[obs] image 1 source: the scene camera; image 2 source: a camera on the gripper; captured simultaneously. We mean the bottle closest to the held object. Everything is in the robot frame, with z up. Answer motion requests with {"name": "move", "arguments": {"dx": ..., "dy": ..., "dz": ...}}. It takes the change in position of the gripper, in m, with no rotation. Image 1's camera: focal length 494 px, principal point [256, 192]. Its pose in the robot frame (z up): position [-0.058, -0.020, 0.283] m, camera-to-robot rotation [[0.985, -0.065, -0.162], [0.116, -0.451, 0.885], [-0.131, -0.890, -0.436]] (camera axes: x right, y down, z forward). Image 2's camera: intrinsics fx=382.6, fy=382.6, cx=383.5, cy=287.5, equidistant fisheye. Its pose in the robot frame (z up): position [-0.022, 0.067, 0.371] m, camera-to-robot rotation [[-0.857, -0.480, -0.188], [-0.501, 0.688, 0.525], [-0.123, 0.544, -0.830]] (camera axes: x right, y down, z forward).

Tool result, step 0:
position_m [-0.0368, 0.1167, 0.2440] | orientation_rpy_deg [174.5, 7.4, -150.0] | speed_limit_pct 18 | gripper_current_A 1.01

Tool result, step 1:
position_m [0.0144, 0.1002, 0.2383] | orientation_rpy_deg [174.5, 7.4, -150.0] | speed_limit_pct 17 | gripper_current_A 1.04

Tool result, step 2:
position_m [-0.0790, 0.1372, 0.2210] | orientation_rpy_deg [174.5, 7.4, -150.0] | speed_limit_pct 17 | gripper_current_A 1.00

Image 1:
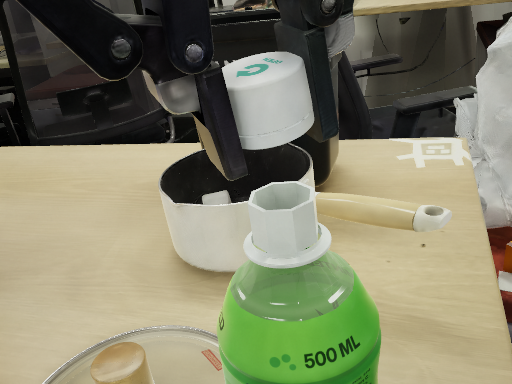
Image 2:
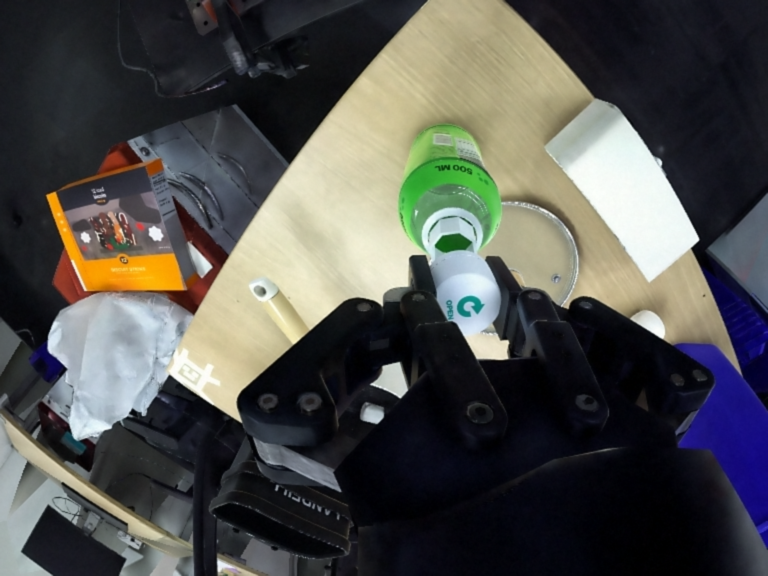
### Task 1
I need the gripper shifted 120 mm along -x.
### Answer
{"name": "move", "arguments": {"dx": -0.1200, "dy": 0.0000, "dz": 0.0000}}
